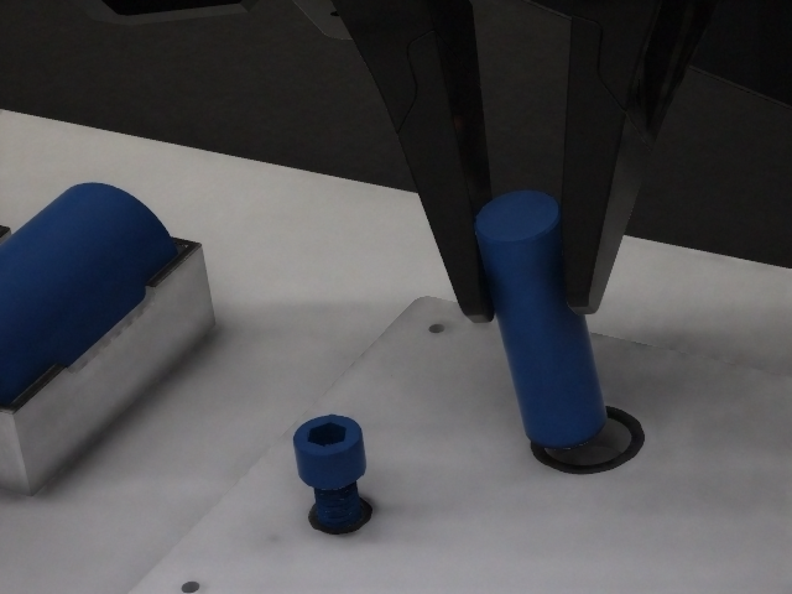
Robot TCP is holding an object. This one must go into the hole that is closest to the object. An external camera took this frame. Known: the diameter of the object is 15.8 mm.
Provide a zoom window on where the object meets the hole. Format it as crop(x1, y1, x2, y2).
crop(340, 100, 790, 550)
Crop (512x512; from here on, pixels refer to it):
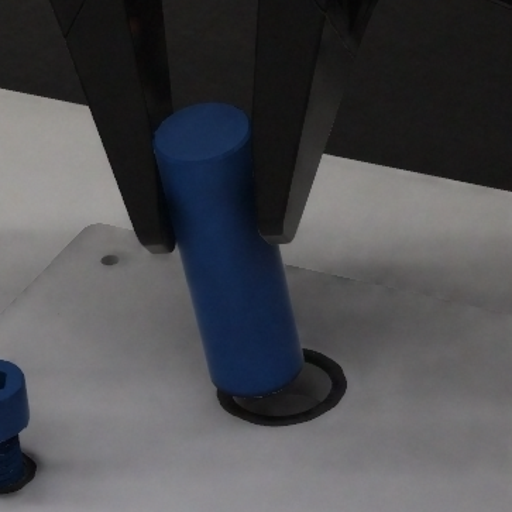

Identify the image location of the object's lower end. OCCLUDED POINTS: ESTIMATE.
(257, 367)

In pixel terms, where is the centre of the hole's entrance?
(281, 385)

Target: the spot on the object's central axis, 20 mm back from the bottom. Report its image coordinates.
(235, 275)

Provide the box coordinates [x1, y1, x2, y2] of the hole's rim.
[230, 356, 332, 416]

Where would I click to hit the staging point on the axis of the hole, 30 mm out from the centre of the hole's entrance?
(267, 235)

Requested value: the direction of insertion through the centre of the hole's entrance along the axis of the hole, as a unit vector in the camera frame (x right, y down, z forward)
[0.11, 0.84, 0.53]

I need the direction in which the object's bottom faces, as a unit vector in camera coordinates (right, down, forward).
[0.21, 0.77, 0.60]

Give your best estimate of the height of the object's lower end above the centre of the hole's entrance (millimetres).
5

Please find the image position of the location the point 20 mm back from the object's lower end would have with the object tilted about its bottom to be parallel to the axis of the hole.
(247, 267)

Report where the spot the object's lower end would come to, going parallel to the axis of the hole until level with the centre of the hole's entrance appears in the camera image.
(259, 391)

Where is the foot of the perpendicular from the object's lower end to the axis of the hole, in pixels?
(278, 361)

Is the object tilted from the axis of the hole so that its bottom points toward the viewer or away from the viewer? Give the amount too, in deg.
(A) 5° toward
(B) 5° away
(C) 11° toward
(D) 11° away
B

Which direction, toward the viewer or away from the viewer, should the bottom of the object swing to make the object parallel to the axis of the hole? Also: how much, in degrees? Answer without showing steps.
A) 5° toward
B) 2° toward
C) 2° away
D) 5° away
A

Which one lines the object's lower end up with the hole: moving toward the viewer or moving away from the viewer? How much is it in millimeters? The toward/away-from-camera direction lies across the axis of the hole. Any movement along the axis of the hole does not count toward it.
1 mm away

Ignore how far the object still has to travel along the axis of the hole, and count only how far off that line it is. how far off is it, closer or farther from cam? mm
closer, 1 mm

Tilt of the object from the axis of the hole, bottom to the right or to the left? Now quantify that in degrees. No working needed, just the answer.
6° right

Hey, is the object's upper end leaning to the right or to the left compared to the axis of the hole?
Left
